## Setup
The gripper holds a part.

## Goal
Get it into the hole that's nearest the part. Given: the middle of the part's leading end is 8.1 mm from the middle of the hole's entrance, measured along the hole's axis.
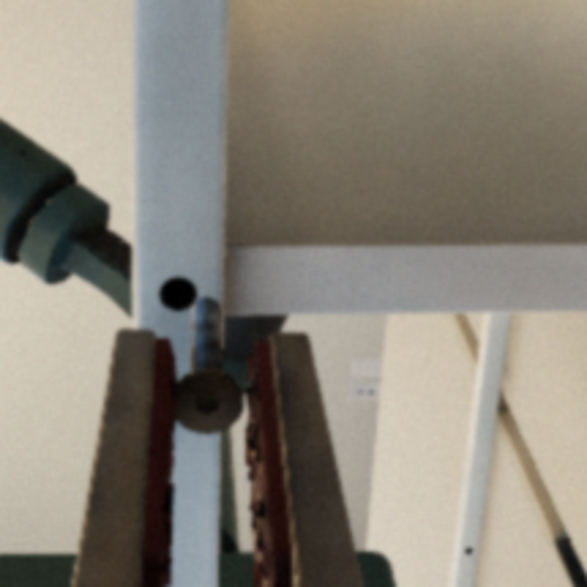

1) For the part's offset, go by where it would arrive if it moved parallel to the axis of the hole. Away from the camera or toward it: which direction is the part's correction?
Away from the camera.
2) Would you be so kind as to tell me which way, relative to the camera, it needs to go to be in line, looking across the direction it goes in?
Away from the camera
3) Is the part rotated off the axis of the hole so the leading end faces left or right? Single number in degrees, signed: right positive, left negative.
1
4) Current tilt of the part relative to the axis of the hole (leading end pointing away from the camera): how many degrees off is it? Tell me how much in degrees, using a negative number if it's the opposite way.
-1
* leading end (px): (205, 308)
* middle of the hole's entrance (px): (178, 294)
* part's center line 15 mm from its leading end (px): (206, 360)
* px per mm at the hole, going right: 5.9
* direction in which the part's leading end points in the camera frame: [-0.02, -0.32, 0.95]
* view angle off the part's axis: 30°
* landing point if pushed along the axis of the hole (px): (204, 284)
